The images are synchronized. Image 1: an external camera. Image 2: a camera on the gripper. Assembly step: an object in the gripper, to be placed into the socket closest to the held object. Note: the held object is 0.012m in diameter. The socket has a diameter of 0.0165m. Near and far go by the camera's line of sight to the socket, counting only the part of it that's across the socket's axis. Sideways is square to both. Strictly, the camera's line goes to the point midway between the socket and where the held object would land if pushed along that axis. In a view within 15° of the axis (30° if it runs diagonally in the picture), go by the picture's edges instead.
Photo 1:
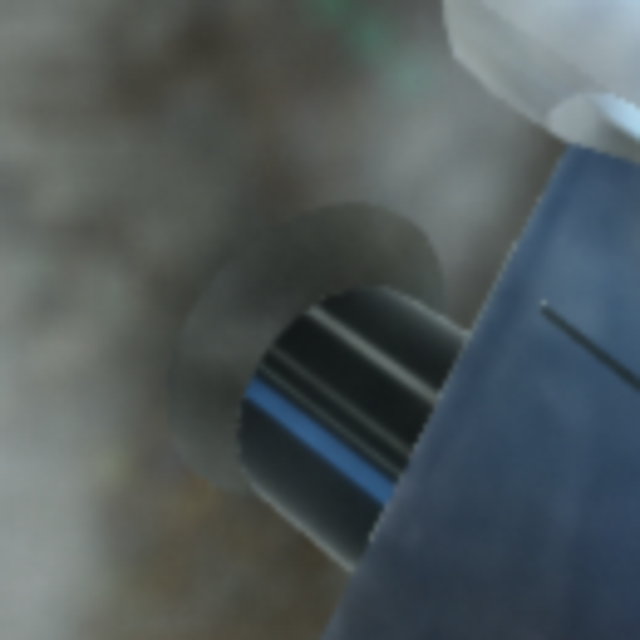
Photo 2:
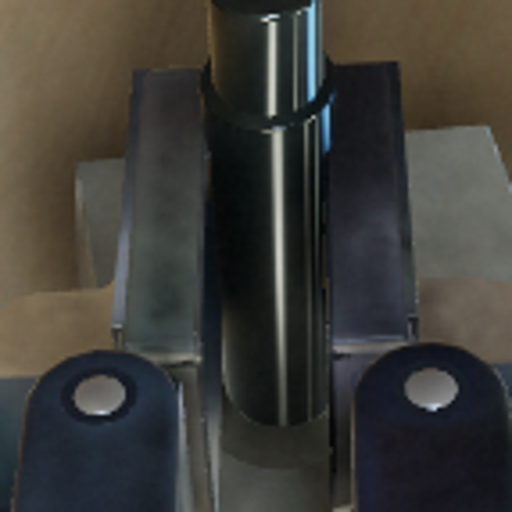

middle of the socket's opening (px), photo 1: [308, 360]
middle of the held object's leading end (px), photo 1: [331, 398]
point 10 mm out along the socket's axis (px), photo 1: [407, 457]
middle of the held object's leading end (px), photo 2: [282, 379]
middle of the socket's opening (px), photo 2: [277, 404]
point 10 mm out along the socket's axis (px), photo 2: [282, 340]
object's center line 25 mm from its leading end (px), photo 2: [275, 223]
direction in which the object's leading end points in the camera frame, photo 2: [0.04, 0.68, 0.73]
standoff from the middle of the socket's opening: 3.4 mm
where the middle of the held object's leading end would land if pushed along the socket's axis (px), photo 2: [280, 401]
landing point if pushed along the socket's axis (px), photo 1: [299, 367]
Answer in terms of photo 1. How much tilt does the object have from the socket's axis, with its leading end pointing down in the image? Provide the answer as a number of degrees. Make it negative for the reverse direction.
+6
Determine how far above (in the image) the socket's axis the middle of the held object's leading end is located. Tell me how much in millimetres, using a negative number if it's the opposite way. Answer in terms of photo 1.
-0.6
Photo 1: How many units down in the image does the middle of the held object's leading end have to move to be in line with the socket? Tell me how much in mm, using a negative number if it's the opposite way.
-0.6
